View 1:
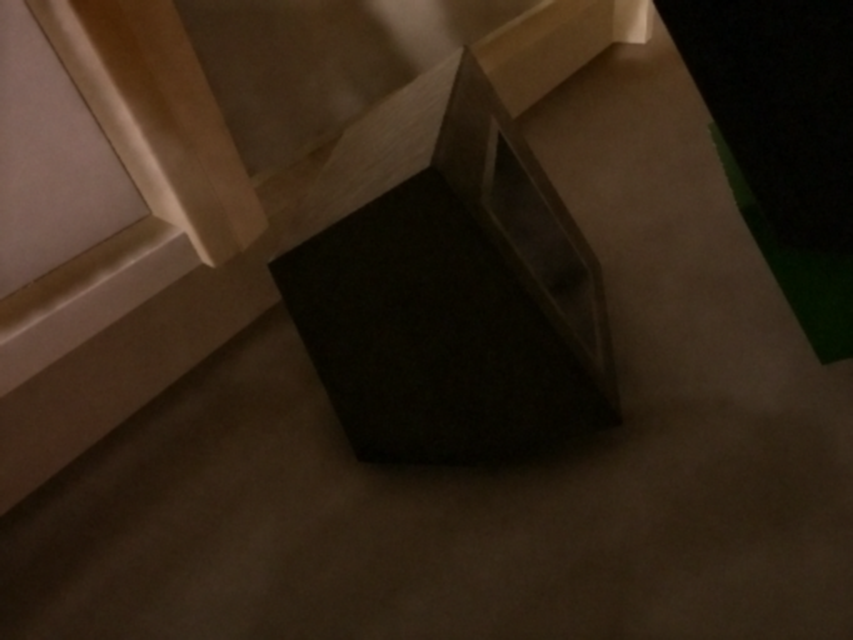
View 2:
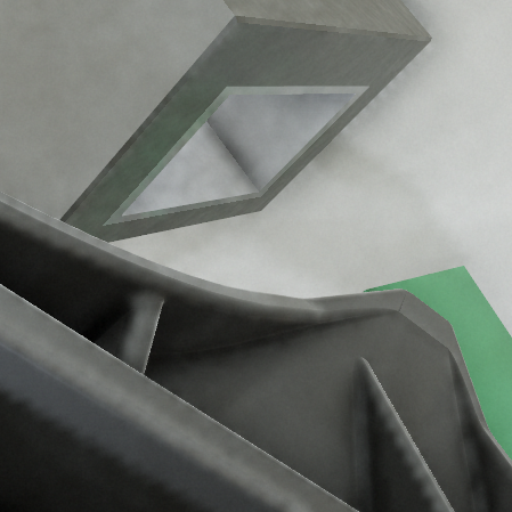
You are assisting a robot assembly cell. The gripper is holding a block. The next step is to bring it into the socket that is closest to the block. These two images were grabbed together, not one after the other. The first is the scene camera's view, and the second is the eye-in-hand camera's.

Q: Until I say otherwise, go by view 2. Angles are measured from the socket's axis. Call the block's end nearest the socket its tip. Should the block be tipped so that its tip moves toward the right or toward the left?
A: Its tip should move toward the left.

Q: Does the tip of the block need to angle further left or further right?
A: Further left

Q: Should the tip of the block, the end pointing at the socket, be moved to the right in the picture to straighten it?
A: No

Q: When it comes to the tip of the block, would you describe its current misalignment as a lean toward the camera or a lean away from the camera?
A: Away

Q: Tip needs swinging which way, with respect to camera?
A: Toward the camera.

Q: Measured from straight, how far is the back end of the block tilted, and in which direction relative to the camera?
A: 2°, toward the camera

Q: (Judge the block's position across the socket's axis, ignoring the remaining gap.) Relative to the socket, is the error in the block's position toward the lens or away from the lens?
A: Away from the lens

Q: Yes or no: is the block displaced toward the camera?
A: No
